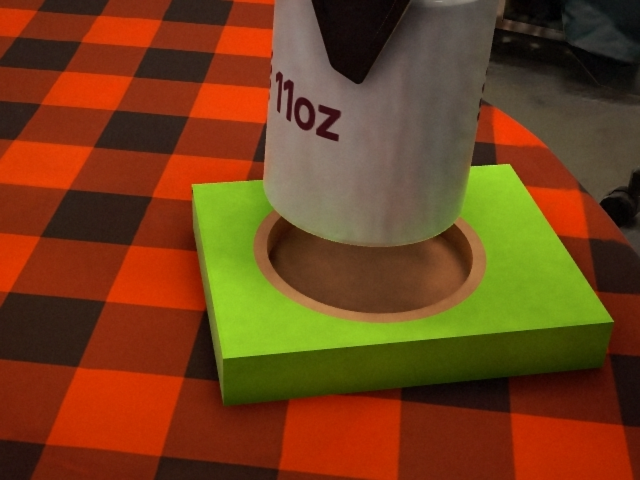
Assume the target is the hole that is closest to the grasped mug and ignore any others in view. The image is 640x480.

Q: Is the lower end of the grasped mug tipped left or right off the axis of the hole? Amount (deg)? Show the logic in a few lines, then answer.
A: Lower end at [362, 194]
50 mm back along its center line: [375, 81]
If it were straight, that would be at [371, 83]
The difference has a component of 4.0 px right
At about 2.62 px/mm, that's 4.0 / 2.62 = 1.5 mm
Its top leans asin(1.5 / 50) = 2° that way, so its lower end points left
So: 2 degrees left
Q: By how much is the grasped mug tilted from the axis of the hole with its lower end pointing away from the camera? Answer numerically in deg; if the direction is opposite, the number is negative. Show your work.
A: If it were straight, the grasped mug would be seen about 58° from end-on
It's seen about 60° from end-on
Its top leans 60 - 58 = 2° farther from the camera, so its lower end points closer to the camera
So: -2
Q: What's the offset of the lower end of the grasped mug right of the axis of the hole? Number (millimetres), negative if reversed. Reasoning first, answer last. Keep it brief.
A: Lower end at [362, 194], hole at [369, 247]
Gap along the axis ≈ 18.0 mm
Pushed straight in, it lands at [360, 231]
Its miss has a component of 10.9 px left
Scale that way ≈ 2.43 px/mm
Offset = 10.9 / 2.43 = 4.5 mm
So: -4.5
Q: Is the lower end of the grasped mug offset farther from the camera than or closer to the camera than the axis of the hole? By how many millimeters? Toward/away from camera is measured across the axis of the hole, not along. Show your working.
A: Lower end at [362, 194], hole at [369, 247]
Gap along the axis ≈ 18.0 mm
Pushed straight in, it lands at [360, 231]
Its miss has a component of 16.0 px farther from the camera
Scale that way ≈ 1.36 px/mm
Offset = 16.0 / 1.36 = 11.8 mm
So: 11.8 mm farther
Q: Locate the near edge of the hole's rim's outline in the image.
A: [365, 312]
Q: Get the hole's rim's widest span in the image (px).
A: 206
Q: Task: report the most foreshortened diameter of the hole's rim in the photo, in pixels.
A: 120
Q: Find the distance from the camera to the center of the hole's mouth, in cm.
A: 43.5 cm
